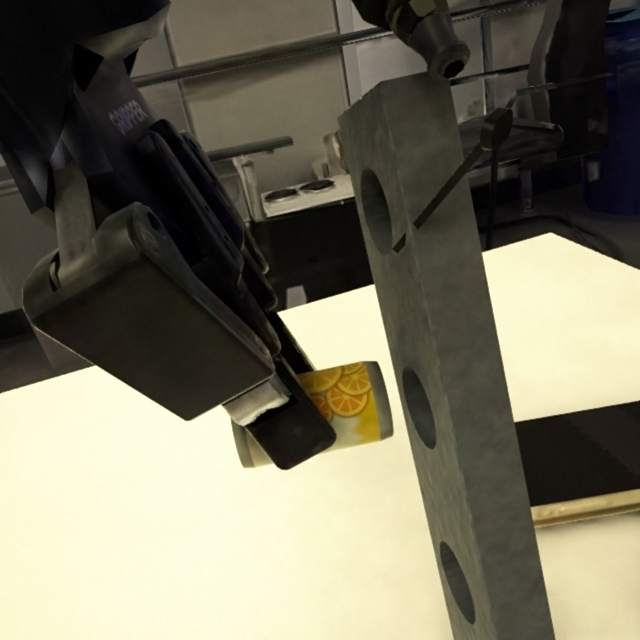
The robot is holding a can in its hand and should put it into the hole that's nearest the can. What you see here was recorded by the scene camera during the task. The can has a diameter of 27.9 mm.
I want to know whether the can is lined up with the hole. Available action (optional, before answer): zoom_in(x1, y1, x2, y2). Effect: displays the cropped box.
zoom_in(170, 260, 490, 580)
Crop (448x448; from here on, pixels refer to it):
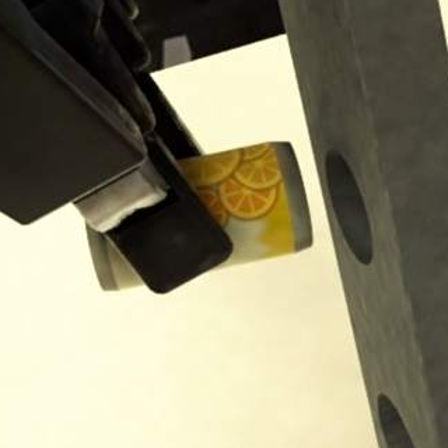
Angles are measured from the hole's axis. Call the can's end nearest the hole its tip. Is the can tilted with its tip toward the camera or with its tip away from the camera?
It's tilted 6° with its tip toward the camera.
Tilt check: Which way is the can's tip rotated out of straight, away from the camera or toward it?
The tip is rotated 6° toward the camera.
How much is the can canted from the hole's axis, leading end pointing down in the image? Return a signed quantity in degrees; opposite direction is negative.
+5
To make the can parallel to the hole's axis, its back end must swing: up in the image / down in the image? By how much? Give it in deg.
down, 5 deg
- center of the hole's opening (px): (347, 206)
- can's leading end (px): (300, 193)
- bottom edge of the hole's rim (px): (366, 265)
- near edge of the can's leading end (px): (305, 190)
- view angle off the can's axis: 84 deg
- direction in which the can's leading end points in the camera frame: [0.98, -0.20, 0.03]
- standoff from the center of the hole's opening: 0.95 cm
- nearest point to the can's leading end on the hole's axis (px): (310, 217)
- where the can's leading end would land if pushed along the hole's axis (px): (336, 182)
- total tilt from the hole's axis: 8 deg
